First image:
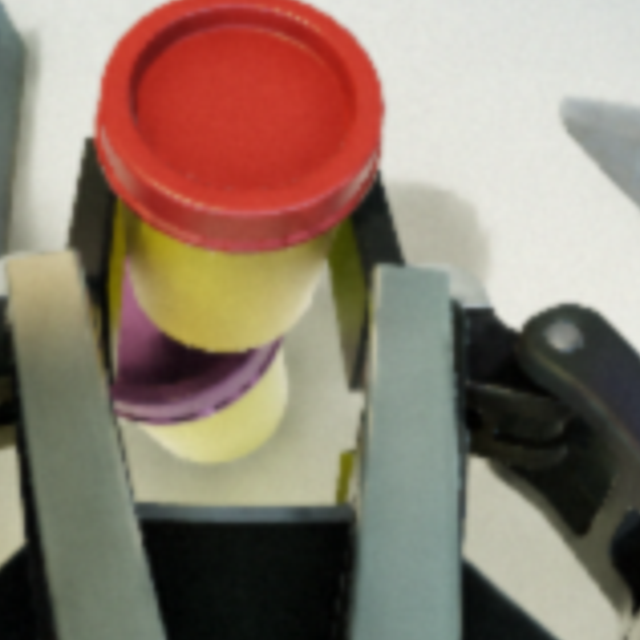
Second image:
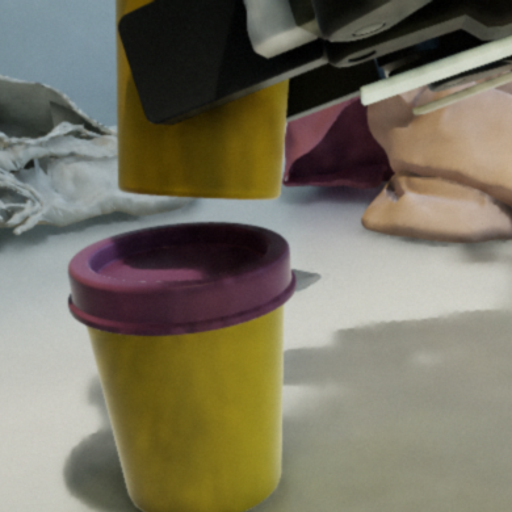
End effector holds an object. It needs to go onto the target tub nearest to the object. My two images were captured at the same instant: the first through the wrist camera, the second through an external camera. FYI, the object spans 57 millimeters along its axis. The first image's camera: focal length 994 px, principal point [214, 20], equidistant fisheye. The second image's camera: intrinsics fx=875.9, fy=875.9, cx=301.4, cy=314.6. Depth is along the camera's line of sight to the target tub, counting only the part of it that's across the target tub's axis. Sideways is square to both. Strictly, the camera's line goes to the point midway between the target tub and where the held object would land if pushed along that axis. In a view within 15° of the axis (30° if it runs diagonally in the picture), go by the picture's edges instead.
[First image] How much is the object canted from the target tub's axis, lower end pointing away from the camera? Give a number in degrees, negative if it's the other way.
7

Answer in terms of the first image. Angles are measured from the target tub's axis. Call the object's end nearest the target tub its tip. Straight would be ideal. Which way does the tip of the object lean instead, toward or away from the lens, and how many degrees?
Away from the lens, 7°

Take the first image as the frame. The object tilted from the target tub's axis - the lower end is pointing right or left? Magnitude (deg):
Left, 12 degrees

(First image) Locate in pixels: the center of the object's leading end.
[223, 267]

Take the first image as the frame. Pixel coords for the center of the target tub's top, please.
[160, 297]

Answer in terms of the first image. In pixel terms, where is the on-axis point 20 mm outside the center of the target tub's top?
[134, 249]

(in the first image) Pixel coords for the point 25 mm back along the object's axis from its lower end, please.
[230, 202]

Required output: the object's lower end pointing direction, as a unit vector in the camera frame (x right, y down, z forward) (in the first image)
[-0.04, 0.66, 0.75]

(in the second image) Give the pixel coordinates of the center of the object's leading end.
[199, 195]

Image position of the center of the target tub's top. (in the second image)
[179, 250]

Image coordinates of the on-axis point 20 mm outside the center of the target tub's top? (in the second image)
[169, 157]

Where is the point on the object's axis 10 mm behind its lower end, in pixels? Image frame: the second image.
[201, 150]

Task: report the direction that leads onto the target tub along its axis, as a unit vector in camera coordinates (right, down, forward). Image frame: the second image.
[0.06, 0.93, 0.37]

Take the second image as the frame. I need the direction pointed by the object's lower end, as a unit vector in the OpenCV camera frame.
[-0.05, 0.99, 0.16]

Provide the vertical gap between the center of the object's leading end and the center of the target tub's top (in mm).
8 mm

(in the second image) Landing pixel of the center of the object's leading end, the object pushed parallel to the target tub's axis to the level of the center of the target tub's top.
[203, 231]

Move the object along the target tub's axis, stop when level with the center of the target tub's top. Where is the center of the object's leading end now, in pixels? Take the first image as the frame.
[231, 287]
